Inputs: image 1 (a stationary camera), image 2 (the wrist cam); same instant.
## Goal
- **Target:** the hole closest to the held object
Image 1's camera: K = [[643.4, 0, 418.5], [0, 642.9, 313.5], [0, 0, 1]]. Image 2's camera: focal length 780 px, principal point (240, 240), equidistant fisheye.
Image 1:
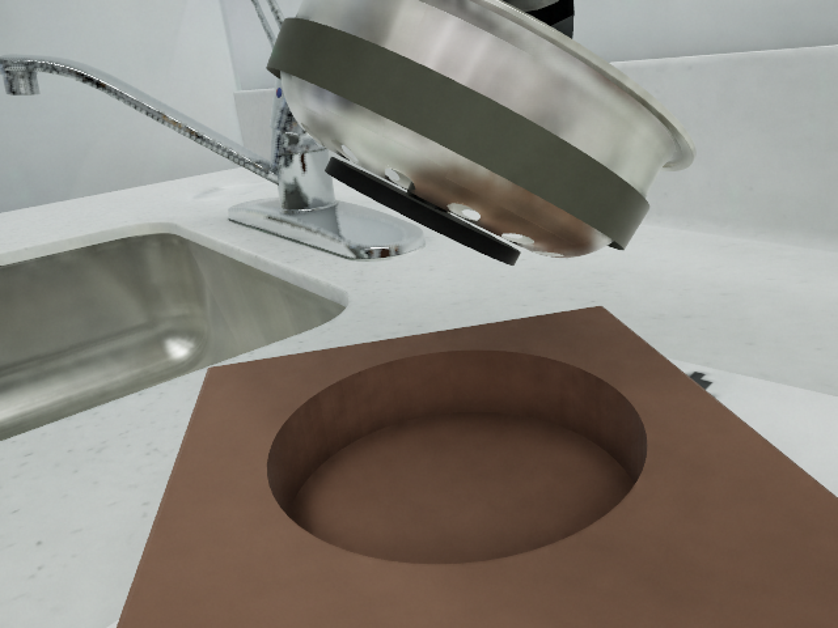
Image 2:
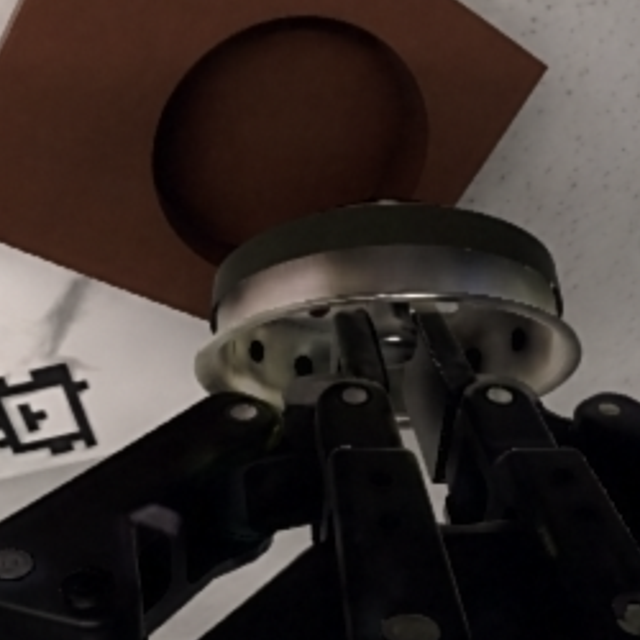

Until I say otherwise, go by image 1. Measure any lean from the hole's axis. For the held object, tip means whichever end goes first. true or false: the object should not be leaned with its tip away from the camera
false

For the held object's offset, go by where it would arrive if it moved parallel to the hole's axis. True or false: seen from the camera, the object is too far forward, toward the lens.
False

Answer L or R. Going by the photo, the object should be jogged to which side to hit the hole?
R

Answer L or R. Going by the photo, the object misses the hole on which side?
L

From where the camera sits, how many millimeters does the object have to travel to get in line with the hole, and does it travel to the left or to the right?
2.1 mm, to the right

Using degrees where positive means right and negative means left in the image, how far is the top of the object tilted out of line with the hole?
32°

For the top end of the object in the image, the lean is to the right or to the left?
right
